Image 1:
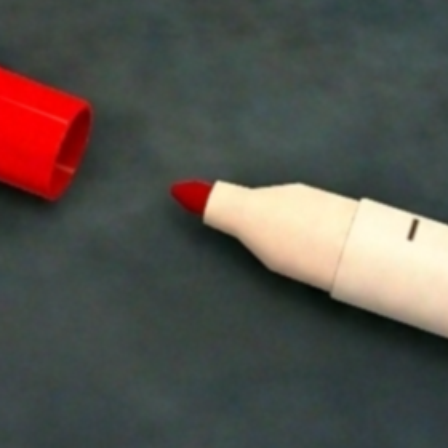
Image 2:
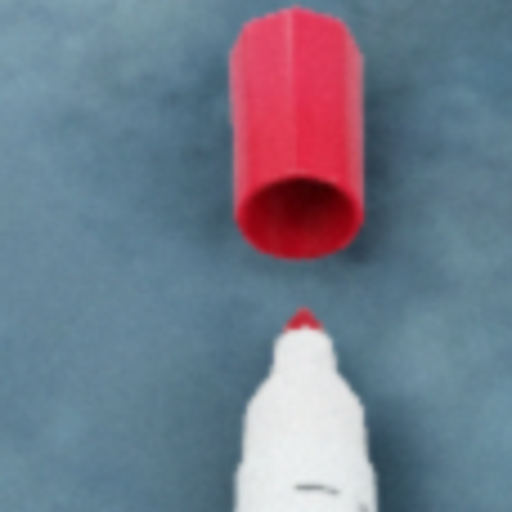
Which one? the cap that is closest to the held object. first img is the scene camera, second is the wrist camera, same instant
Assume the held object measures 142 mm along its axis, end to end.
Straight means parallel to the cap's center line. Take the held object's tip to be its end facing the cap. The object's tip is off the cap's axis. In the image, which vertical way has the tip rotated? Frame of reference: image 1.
Down
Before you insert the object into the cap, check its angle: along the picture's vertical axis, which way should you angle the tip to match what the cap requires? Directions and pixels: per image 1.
Up
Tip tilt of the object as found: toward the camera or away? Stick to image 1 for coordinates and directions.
As found, the tip is tilted 4° away from the camera.
